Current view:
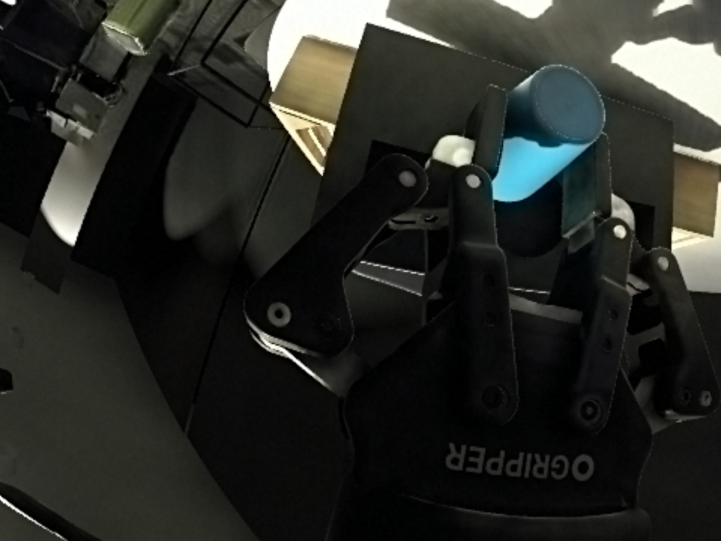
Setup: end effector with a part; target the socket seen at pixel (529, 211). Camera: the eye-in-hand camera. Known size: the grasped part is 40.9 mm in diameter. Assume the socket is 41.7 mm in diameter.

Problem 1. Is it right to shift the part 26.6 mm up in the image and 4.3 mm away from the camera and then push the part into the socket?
Not yet. That move goes the wrong way. Tilt the part's tail end 5° down in the image and 3° toward the camera, pivoting on its leading end. Shift the part 26.6 mm down in the image and 4.3 mm away from the camera. Then guide it straight in.

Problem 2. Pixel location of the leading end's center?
(504, 156)

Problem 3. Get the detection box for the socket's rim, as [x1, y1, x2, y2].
[485, 165, 569, 257]

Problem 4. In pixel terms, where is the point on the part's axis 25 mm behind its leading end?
(530, 134)

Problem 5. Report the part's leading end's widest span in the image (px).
94 px

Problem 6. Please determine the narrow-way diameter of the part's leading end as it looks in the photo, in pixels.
80 px

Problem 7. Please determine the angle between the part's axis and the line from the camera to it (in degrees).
31°

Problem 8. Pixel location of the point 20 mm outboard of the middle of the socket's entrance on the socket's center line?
(551, 205)

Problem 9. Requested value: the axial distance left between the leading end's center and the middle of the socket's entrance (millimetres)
6.3 mm

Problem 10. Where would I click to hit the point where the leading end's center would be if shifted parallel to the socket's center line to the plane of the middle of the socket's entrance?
(498, 159)

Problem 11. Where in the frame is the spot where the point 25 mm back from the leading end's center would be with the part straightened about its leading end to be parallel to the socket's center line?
(529, 140)

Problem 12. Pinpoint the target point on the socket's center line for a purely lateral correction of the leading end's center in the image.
(535, 209)
